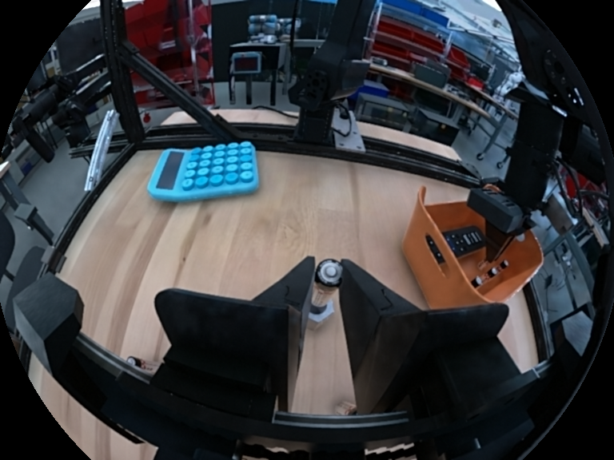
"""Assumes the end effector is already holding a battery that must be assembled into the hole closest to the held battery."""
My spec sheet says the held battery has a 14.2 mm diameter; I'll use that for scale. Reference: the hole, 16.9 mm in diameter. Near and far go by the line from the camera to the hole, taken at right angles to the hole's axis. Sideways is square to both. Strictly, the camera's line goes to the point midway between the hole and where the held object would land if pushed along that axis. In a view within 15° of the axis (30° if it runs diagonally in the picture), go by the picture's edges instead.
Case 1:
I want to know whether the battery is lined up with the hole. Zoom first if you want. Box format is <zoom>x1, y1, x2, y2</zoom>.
<zoom>270, 230, 380, 340</zoom>
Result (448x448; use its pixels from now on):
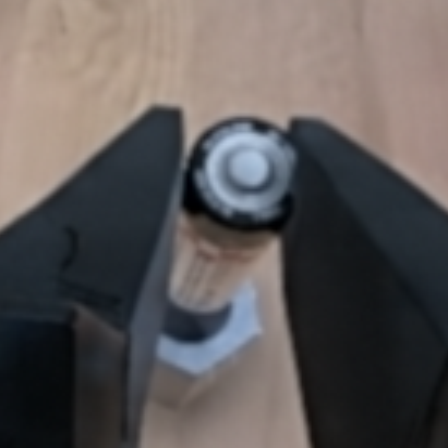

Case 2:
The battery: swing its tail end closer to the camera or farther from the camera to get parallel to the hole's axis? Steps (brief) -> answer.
Lower end at [201, 271]
50 mm back along its center line: [249, 167]
If it were straight, that would be at [269, 124]
The difference has a component of 45.5 px closer to the camera
At about 7.46 px/mm, that's 45.5 / 7.46 = 6.1 mm
Its tail end leans asin(6.1 / 50) = 7° that way, so its lower end points farther from the camera
So: Farther

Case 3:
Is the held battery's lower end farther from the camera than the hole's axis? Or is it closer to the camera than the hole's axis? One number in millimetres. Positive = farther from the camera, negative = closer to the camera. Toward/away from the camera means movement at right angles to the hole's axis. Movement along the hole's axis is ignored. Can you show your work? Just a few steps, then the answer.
Lower end at [201, 271], hole at [189, 302]
Gap along the axis ≈ 24.8 mm
Pushed straight in, it lands at [181, 314]
Its miss has a component of 14.0 px closer to the camera
Scale that way ≈ 4.87 px/mm
Offset = 14.0 / 4.87 = 2.9 mm
So: -2.9
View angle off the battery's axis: 15°
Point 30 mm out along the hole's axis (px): [216, 246]
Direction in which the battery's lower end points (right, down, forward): [-0.05, 0.52, 0.85]
